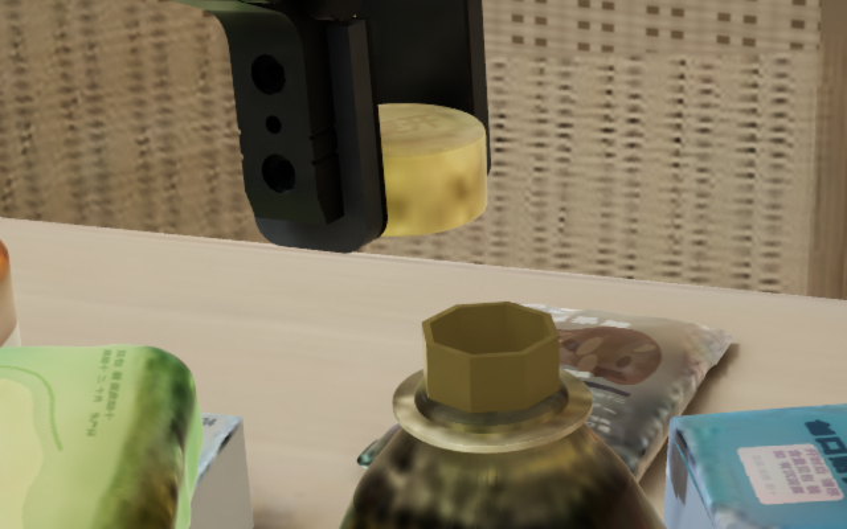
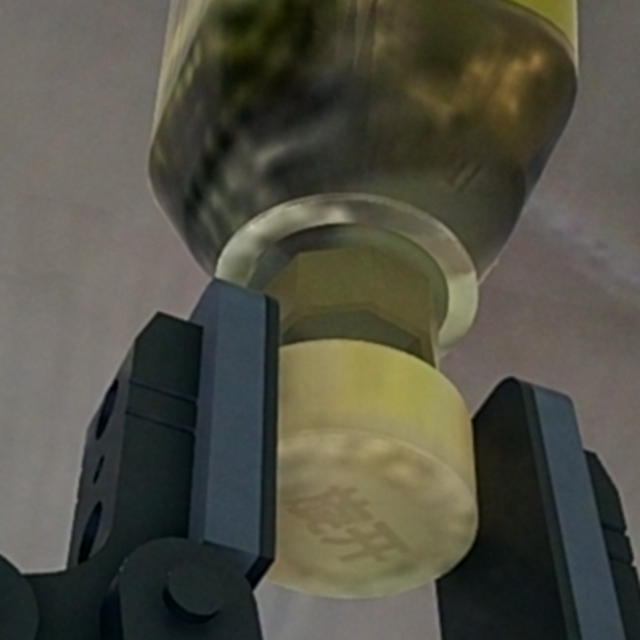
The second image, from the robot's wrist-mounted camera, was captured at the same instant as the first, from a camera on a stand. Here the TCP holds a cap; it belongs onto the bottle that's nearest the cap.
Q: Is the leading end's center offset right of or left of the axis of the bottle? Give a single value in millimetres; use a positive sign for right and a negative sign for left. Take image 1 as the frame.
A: -14.9
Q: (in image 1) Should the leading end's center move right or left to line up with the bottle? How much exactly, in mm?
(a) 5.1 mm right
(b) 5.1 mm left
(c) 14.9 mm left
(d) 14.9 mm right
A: d
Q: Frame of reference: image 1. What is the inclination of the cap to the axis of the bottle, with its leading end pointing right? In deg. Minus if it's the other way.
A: -1.8
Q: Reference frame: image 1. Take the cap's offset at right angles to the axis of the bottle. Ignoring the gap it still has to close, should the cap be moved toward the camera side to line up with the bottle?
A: Yes
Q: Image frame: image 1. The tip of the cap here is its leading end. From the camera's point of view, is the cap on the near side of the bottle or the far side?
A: The far side.
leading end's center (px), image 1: (400, 207)
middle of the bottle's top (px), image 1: (489, 328)
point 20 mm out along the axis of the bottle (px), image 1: (487, 222)
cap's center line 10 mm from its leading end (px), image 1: (399, 152)
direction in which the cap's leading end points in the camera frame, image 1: [0.00, 0.93, 0.37]
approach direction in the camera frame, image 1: [0.03, 0.93, 0.38]
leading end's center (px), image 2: (339, 422)
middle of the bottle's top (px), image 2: (346, 367)
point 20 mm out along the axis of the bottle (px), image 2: (340, 487)
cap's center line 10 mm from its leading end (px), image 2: (336, 493)
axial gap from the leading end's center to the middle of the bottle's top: 22.8 mm
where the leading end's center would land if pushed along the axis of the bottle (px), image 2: (346, 284)
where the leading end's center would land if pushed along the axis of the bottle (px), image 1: (404, 328)
